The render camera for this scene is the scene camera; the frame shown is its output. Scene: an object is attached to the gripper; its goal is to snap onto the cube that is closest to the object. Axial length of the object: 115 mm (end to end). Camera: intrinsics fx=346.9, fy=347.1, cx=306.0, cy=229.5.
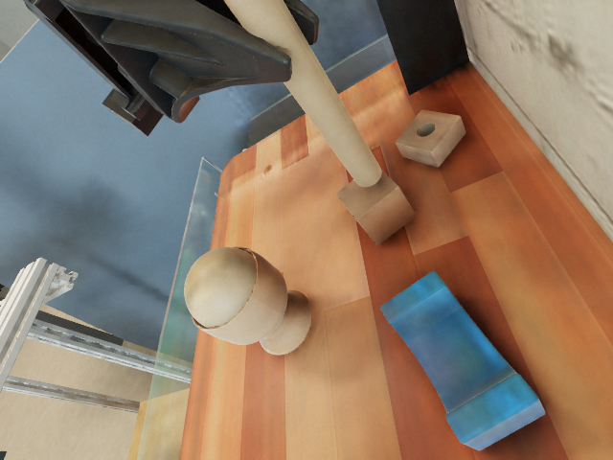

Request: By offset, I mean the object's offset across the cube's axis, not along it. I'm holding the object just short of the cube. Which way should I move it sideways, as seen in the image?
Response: Left.
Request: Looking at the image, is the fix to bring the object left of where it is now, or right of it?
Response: The fix is to bring it left.
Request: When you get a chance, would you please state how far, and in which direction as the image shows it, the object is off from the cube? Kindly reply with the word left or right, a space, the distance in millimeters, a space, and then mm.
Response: right 6 mm
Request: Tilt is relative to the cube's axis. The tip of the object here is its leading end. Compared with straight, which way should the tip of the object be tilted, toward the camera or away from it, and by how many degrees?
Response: Toward the camera, 10°
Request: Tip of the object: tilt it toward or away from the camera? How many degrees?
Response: Toward, 10°
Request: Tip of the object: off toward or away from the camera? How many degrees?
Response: Away, 10°
